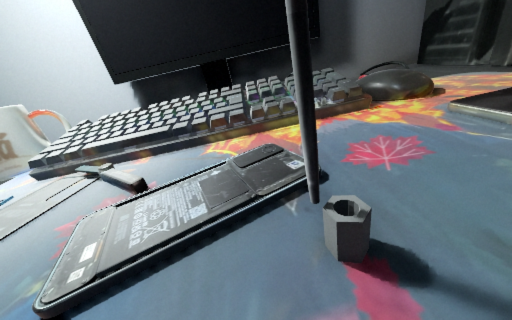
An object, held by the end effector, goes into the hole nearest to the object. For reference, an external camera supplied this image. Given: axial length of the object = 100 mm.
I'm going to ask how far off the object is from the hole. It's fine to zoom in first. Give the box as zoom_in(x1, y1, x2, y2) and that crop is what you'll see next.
zoom_in(230, 120, 370, 260)
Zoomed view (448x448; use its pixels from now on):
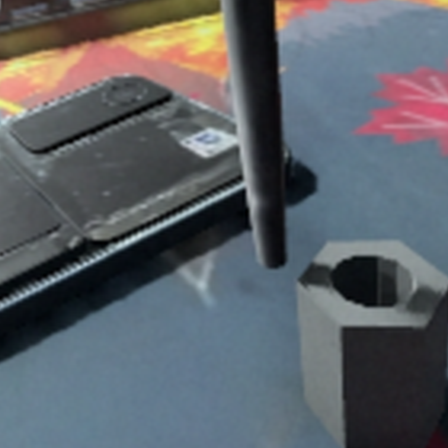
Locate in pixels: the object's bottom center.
[272, 259]
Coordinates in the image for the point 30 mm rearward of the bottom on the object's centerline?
[251, 40]
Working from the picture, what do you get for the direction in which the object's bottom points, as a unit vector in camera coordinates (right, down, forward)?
[0.21, 0.87, 0.44]
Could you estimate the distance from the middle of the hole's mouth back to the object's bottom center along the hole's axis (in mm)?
0.5 mm
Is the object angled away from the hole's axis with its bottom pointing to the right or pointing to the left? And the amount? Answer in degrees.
0 degrees
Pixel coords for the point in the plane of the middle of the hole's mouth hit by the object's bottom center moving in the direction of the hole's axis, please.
[272, 262]
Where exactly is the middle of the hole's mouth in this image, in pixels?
[372, 280]
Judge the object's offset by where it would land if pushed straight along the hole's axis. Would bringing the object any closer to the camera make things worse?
No
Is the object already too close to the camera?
No
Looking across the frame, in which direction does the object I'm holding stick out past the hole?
To the left.
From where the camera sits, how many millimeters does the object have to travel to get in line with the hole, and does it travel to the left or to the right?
11.3 mm, to the right
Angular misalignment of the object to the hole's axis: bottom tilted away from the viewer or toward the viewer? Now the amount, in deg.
0 degrees
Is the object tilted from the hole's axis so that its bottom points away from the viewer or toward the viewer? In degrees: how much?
0 degrees
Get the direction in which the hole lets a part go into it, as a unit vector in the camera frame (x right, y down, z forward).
[0.21, 0.88, 0.44]
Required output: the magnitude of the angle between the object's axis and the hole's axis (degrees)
0 degrees
